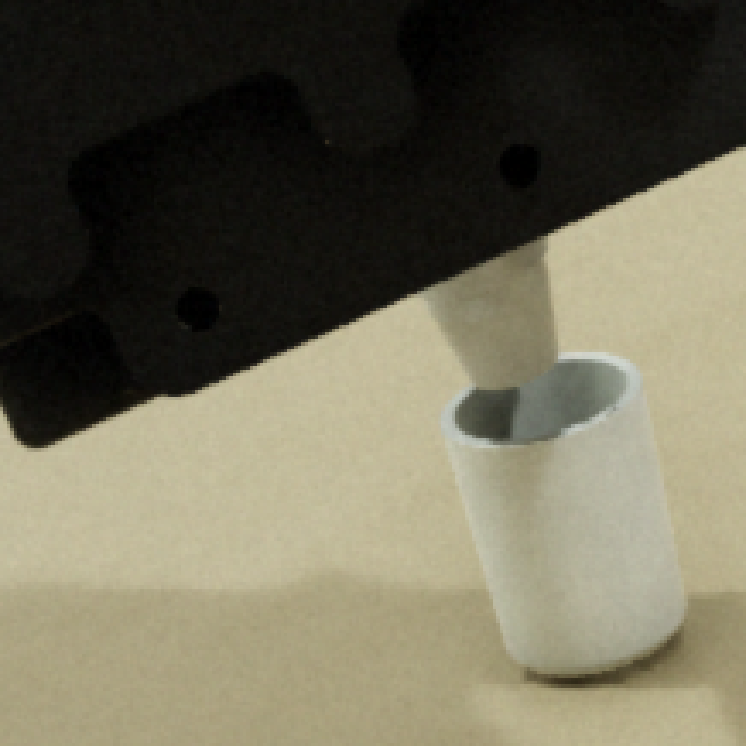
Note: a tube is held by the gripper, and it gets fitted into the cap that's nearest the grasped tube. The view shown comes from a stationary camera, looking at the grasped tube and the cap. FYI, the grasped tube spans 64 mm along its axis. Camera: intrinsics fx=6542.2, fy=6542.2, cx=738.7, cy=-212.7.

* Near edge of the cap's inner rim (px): [549, 433]
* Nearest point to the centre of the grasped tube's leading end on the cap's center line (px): [531, 361]
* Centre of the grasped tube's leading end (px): [516, 371]
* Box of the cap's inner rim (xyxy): [454, 360, 627, 439]
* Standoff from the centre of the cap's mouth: 3.0 mm
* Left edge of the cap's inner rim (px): [454, 420]

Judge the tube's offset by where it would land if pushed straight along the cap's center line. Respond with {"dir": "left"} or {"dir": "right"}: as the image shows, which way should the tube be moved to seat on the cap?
{"dir": "right"}

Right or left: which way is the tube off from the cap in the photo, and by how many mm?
Left, 1.2 mm

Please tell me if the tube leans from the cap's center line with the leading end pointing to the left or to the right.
Right

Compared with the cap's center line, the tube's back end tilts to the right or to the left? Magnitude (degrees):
5.3 degrees left
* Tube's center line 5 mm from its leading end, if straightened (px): [502, 308]

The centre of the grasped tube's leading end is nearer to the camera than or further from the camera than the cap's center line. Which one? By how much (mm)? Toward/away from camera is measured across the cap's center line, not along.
1.0 mm nearer

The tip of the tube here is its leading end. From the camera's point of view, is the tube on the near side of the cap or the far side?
The near side.
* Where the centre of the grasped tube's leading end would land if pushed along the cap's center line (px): [525, 408]
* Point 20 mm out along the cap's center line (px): [481, 148]

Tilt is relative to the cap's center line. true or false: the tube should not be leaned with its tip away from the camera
true

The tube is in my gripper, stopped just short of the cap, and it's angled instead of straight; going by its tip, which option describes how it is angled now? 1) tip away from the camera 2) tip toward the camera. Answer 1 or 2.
1
